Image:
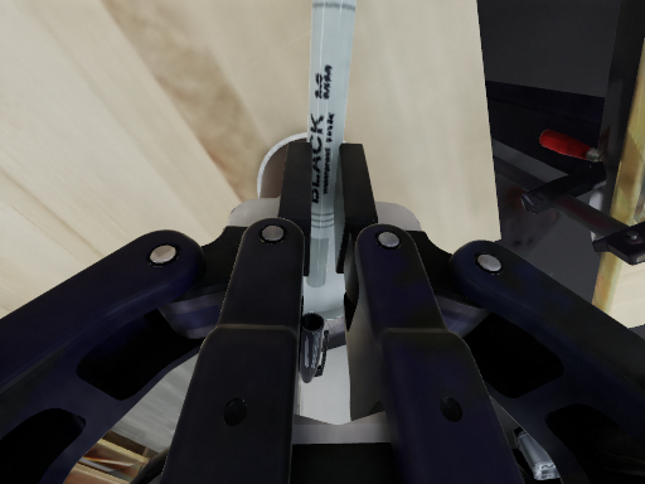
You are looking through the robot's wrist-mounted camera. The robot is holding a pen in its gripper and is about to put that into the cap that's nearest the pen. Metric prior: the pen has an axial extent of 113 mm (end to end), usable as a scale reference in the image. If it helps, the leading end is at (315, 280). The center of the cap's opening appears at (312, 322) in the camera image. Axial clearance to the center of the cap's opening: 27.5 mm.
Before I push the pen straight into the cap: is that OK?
Yes. It's lined up and straight, so slide it straight in.

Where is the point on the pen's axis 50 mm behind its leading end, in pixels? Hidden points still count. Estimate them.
(323, 171)

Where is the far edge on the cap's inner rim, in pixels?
(312, 314)

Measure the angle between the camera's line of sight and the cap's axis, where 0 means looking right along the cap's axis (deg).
40°

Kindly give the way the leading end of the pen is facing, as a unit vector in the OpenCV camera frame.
[-0.06, 0.82, 0.57]

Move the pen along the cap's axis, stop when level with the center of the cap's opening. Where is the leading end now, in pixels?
(312, 321)

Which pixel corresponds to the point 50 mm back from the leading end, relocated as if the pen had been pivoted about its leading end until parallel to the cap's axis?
(325, 171)
